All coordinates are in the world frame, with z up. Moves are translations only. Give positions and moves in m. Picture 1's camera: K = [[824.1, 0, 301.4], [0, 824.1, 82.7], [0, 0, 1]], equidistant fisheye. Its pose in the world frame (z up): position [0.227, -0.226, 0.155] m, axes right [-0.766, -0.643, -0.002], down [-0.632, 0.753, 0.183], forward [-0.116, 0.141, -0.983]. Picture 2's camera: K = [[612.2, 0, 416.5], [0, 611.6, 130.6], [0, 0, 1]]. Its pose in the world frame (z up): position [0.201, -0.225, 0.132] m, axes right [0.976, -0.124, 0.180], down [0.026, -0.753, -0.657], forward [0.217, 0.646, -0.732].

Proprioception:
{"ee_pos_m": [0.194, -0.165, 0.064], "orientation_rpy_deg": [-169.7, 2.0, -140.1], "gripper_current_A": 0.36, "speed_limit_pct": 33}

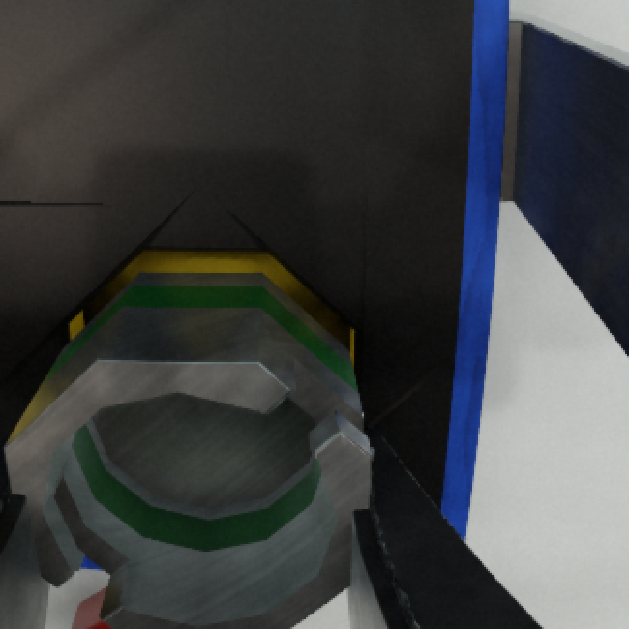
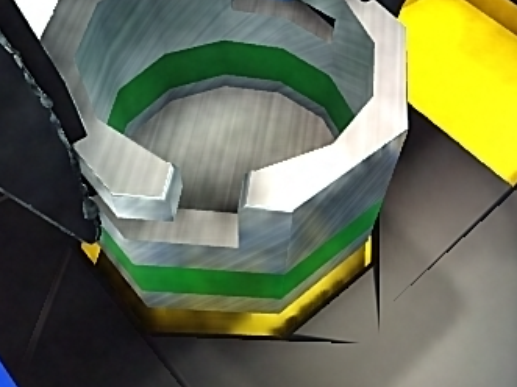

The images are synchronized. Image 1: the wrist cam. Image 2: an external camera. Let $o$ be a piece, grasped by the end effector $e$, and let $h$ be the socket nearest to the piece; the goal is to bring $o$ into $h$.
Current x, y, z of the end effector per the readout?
[0.194, -0.165, 0.064]
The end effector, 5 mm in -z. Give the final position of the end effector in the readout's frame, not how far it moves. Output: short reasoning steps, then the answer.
Now at [0.194, -0.165, 0.064]
Move by [0.000, 0.000, -0.005]
x: 0.194 + 0.000 = 0.194
y: -0.165 + 0.000 = -0.165
z: 0.064 - 0.005 = 0.059
=> [0.194, -0.165, 0.059]
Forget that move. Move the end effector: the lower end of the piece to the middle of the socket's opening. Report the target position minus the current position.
[0.000, 0.000, -0.005]
